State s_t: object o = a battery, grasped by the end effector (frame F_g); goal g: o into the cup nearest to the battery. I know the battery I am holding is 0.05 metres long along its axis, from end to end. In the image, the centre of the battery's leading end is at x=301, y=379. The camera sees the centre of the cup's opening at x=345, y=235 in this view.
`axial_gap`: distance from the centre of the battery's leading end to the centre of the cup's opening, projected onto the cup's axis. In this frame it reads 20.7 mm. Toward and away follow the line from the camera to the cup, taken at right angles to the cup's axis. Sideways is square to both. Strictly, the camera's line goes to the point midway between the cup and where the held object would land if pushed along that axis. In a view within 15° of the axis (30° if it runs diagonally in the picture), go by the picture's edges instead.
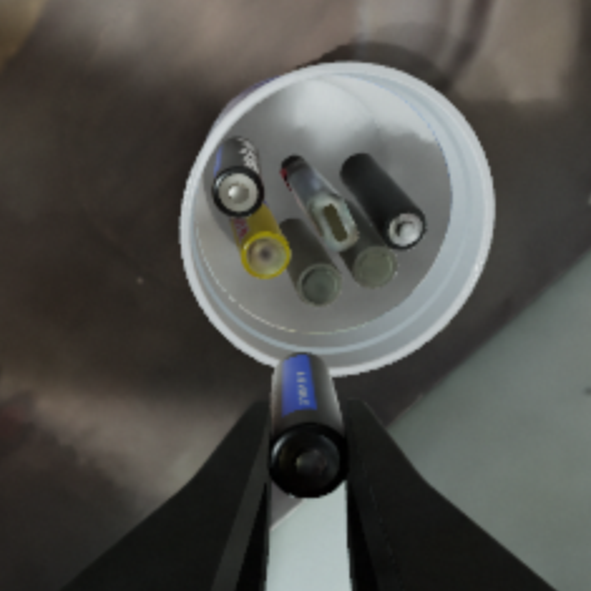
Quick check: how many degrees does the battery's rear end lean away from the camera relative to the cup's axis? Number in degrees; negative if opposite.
-15.7

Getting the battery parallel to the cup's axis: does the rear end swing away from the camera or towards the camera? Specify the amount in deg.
Away, 15.7 degrees

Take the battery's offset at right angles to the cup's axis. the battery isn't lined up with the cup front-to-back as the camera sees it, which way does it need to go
forward, toward the camera

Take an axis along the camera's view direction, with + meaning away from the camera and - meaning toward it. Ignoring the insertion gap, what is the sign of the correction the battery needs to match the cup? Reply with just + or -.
-
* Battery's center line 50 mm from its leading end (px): x=309, y=464
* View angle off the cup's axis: 22.1 degrees
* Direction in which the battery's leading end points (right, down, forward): [-0.08, -0.22, 0.97]
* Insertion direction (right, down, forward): [-0.22, -0.43, 0.88]
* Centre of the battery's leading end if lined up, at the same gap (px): x=366, y=263
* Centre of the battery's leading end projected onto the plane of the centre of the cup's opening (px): x=288, y=341
